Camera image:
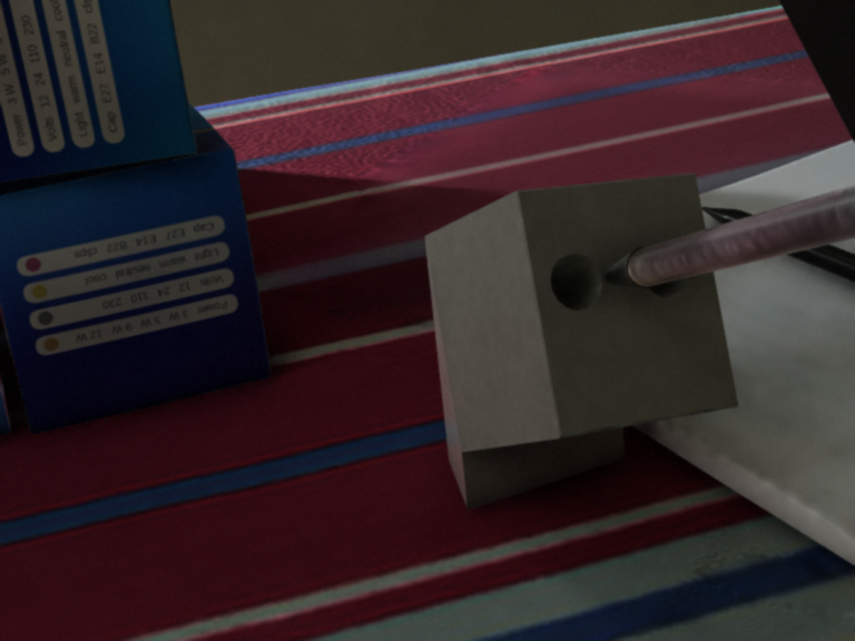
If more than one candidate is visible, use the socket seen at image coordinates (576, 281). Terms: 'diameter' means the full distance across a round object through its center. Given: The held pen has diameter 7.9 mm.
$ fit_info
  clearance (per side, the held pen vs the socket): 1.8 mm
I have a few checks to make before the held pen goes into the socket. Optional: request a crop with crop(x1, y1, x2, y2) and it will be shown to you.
crop(520, 170, 730, 380)
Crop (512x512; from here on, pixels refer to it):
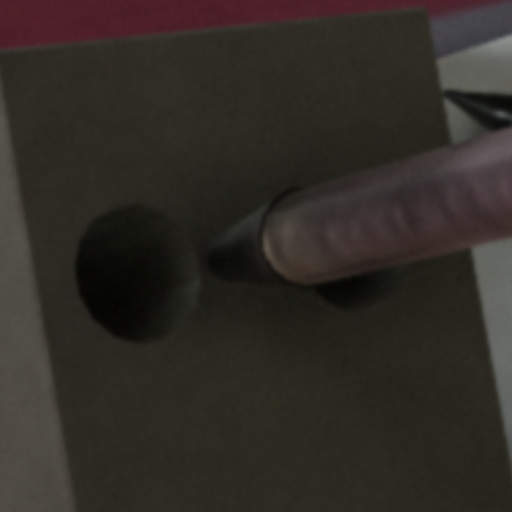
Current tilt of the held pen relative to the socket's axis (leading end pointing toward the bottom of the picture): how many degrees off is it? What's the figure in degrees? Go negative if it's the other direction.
-1
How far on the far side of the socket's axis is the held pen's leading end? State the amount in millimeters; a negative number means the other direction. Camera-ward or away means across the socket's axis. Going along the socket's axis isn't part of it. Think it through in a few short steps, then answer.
Leading end at (224, 259), socket at (138, 273)
Gap along the axis ≈ 1.0 mm
Pushed straight in, it lands at (218, 261)
Its miss has a component of 80.1 px further from the camera
Scale that way ≈ 10.52 px/mm
Offset = 80.1 / 10.52 = 7.6 mm
So: 7.6
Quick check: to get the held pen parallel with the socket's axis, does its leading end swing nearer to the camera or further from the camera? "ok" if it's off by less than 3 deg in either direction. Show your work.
Leading end at (224, 259)
30 mm back along its center line: (375, 219)
If it were straight, that would be at (421, 194)
The difference has a component of 49.9 px nearer to the camera
At about 11.24 px/mm, that's 49.9 / 11.24 = 4.4 mm
Its rear end leans asin(4.4 / 30) = 8° that way, so its leading end points further from the camera
So: nearer
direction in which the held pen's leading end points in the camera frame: [-0.26, 0.07, 0.96]
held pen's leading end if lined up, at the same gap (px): (144, 271)
